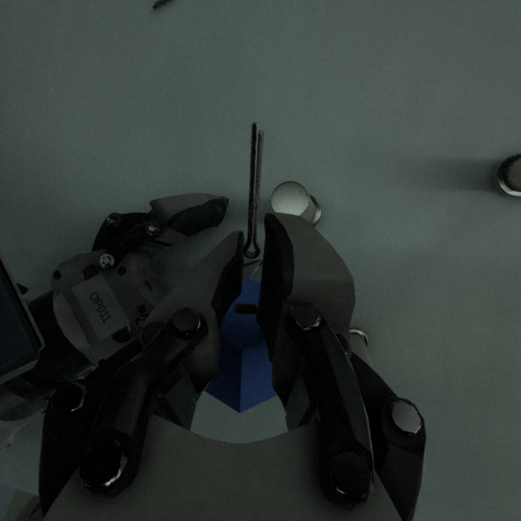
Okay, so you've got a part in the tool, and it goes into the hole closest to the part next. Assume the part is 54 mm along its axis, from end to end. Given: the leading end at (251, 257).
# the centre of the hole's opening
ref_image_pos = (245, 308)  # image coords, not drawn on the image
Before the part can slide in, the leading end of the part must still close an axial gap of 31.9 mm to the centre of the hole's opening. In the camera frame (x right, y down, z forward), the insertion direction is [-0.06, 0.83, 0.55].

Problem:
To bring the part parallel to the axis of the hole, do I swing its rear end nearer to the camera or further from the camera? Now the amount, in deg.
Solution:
4° further

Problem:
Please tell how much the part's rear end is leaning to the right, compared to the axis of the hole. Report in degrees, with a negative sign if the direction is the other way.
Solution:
0

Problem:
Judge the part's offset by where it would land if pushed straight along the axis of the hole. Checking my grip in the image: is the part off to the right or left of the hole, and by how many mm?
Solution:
Right, 1.4 mm

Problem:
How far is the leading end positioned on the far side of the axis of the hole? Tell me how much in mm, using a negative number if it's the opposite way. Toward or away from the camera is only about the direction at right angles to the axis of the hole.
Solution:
-3.0

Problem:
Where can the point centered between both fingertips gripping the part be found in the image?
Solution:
(252, 236)

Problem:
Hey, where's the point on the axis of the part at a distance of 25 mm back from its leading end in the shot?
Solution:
(253, 204)

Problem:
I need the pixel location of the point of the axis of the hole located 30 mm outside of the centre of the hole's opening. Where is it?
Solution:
(247, 257)

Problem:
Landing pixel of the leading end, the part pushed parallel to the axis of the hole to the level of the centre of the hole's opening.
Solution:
(248, 313)
